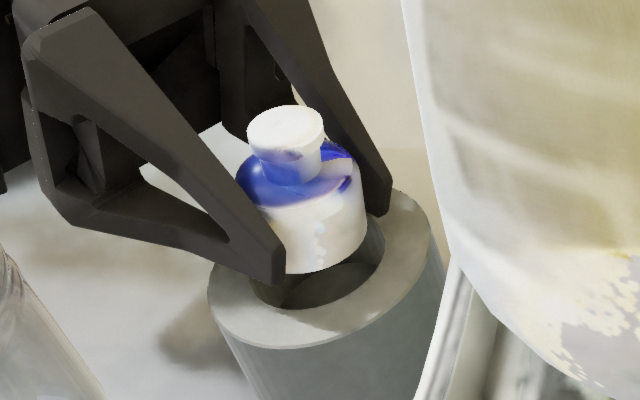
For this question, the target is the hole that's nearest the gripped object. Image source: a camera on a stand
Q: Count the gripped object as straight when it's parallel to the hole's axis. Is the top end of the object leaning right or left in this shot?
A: Right.
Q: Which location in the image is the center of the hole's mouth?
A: (316, 257)
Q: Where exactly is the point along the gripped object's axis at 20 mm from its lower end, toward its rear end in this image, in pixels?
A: (291, 170)
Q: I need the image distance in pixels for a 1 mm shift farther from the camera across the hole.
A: 2.4
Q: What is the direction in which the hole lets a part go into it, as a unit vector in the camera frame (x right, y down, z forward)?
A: [0.31, 0.74, 0.60]
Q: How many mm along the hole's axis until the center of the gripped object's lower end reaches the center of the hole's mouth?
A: 9 mm
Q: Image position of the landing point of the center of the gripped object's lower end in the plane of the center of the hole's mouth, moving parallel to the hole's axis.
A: (316, 257)
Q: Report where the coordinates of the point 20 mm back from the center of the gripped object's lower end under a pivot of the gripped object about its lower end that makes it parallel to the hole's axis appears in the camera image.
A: (278, 172)
